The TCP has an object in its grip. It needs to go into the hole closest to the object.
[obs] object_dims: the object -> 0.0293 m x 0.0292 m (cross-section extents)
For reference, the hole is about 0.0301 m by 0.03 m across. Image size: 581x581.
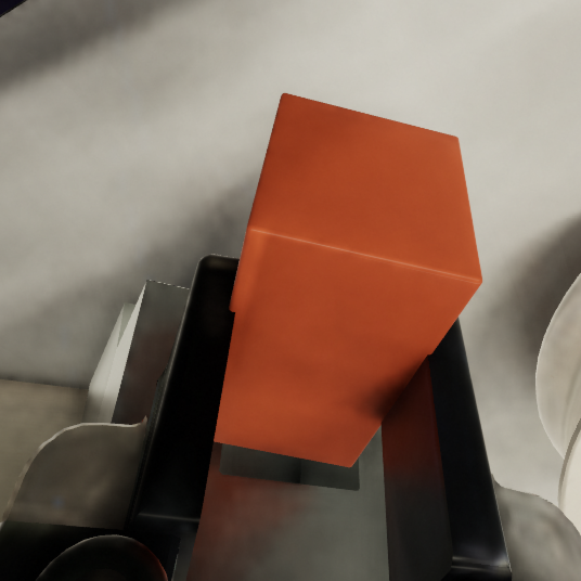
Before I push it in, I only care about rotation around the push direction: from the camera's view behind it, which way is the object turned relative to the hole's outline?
Clockwise
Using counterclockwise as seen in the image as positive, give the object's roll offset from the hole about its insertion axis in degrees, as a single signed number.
-7
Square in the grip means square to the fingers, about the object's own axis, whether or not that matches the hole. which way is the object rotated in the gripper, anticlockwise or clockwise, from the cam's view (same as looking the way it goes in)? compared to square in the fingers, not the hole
clockwise
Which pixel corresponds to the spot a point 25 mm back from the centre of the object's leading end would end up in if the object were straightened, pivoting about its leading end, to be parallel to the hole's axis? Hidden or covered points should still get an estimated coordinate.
(340, 330)
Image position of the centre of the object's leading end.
(287, 381)
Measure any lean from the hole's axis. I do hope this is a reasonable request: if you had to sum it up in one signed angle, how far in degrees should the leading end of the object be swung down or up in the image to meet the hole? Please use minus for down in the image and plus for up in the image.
+5°
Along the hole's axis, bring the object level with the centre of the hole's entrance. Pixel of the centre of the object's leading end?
(274, 392)
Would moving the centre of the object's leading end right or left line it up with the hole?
Right
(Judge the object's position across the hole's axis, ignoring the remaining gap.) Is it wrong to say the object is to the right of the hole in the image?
Yes
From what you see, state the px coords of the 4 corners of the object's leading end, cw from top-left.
(232, 306), (357, 333), (351, 469), (199, 440)
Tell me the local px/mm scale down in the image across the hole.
4.8
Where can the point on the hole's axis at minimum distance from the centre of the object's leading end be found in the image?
(308, 393)
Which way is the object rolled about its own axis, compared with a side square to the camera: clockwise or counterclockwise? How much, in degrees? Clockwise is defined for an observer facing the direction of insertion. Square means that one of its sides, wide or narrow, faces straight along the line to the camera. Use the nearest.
13° counterclockwise
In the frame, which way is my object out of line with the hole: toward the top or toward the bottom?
top
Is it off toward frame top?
Yes
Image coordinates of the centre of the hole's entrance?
(295, 404)
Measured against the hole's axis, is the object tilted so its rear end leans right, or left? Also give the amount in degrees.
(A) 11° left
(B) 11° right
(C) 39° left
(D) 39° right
A
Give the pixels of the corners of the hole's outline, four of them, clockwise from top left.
(236, 325), (354, 350), (359, 491), (218, 473)
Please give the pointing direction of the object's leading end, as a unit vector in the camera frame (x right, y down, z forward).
[-0.24, 0.73, 0.64]
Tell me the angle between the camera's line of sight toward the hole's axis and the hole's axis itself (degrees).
29
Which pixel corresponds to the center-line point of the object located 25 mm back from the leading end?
(314, 313)
